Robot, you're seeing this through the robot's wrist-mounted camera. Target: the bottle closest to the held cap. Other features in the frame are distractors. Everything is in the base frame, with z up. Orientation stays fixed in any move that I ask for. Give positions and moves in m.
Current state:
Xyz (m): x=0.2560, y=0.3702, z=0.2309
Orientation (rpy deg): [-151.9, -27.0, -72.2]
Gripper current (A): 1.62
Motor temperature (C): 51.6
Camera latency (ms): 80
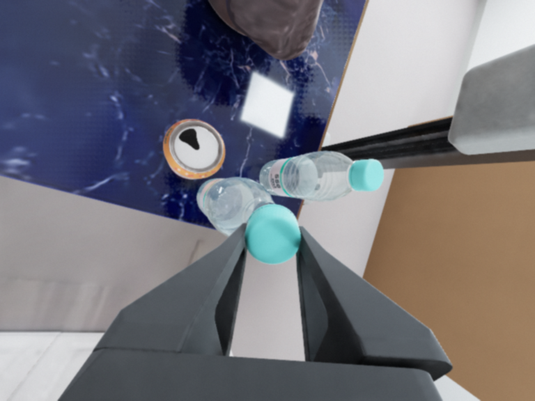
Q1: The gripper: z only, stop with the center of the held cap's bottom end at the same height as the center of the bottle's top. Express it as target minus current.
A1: x=0.0000, y=0.0000, z=-0.0346
